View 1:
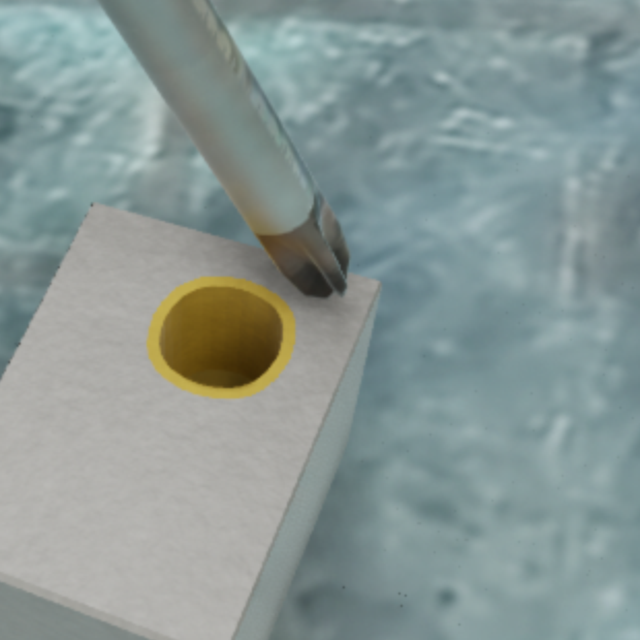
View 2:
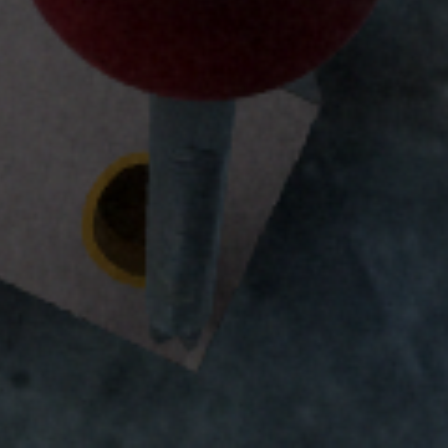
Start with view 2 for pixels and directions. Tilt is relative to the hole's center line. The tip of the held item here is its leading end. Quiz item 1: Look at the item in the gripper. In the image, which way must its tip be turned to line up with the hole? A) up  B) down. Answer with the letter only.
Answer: A

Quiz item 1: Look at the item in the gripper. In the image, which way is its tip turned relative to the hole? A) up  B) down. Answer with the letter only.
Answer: B

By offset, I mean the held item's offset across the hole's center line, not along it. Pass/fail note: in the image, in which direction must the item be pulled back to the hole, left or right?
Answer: Left

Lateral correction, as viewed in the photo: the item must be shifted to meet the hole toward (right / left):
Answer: Left

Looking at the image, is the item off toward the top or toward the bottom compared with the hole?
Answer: It's off toward the bottom of the image.

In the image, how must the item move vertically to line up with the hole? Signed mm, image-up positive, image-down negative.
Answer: +10 mm
